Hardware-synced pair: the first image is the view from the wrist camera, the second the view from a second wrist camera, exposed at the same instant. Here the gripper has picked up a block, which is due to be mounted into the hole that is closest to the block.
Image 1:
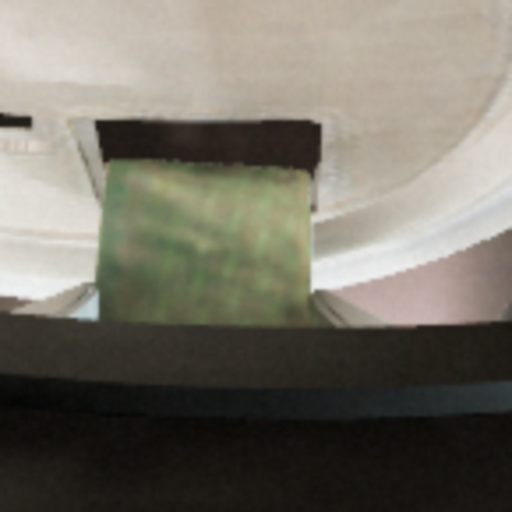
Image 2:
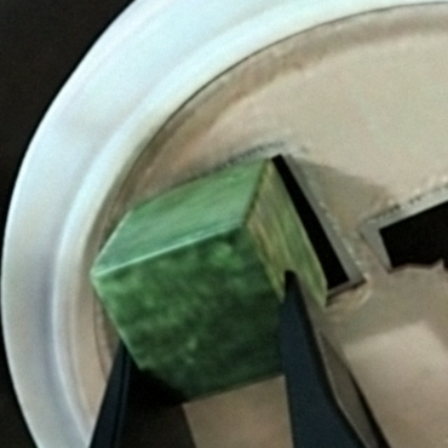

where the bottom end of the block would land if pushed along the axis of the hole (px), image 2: (234, 236)
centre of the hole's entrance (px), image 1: (202, 171)
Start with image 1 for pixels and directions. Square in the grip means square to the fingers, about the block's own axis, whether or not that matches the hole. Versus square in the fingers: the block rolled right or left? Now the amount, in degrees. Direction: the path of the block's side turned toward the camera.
2° right
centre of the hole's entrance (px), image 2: (244, 251)
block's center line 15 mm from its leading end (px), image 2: (217, 280)
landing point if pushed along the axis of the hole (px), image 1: (205, 181)
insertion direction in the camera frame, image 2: [0.14, -0.41, 0.90]
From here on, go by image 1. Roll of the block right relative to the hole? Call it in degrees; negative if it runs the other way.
7
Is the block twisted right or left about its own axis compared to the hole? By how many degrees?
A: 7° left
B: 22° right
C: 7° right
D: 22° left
C
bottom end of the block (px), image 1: (204, 201)
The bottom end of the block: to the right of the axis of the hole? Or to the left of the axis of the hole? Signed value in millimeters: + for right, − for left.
0.5
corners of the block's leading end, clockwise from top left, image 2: (131, 202), (271, 151), (330, 283), (195, 326)
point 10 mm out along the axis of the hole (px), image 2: (236, 274)
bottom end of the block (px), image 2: (231, 243)
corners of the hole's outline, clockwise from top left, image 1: (65, 118), (322, 118), (321, 213), (101, 212)
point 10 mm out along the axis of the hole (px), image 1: (199, 229)
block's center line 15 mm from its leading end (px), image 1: (200, 289)
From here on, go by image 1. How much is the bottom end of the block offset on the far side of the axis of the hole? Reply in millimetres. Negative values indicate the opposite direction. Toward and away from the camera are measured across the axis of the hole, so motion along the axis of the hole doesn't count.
3.7
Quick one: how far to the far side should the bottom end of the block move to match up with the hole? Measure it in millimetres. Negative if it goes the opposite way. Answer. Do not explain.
-3.7
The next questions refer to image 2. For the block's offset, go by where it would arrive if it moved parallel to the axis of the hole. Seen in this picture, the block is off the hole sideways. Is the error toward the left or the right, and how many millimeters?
Toward the left, 2.9 mm
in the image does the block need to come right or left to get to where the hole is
right
